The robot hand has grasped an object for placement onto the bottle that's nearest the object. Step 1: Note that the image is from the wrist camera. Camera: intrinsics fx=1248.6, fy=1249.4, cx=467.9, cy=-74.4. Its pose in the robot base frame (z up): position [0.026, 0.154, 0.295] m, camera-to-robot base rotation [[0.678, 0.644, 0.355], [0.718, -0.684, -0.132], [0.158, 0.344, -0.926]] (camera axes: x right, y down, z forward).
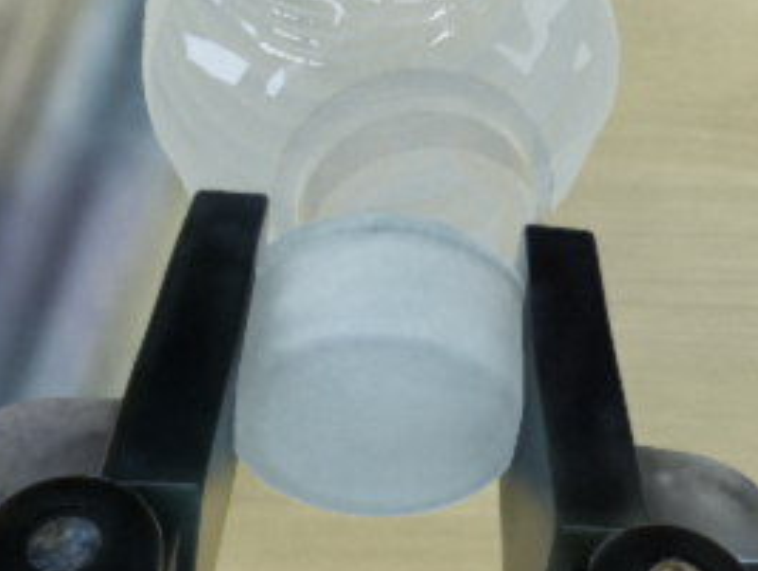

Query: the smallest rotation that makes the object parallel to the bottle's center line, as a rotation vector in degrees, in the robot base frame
[-15, -3, 0]
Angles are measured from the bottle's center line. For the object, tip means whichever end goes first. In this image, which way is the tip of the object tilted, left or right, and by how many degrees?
Right, 10 degrees
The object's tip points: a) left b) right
b
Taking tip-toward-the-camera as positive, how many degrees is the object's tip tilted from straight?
11 degrees
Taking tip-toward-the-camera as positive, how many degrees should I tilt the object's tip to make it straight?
-11 degrees
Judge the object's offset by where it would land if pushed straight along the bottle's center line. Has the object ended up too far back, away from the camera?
Yes
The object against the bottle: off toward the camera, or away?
away
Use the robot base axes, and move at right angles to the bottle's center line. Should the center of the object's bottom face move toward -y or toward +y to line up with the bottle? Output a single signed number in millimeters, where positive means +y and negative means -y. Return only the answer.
5
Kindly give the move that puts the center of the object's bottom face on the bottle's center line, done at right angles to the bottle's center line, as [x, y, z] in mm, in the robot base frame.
[2.3, 5.0, 0.0]
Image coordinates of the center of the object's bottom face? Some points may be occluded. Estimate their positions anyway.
[382, 321]
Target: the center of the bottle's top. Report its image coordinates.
[427, 260]
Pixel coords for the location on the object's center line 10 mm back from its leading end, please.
[376, 412]
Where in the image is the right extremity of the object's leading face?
[534, 310]
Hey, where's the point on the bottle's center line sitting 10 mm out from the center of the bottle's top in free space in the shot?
[441, 324]
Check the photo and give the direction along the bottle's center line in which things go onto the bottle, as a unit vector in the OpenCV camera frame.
[-0.16, -0.34, 0.93]
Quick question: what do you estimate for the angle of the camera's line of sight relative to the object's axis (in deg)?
50
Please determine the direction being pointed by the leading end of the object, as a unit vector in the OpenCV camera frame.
[0.00, -0.53, 0.85]
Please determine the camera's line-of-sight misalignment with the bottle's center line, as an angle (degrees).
36
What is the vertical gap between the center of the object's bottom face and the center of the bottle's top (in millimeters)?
6
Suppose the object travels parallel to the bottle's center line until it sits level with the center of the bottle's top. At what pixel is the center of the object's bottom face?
[376, 280]
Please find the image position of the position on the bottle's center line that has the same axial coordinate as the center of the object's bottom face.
[436, 300]
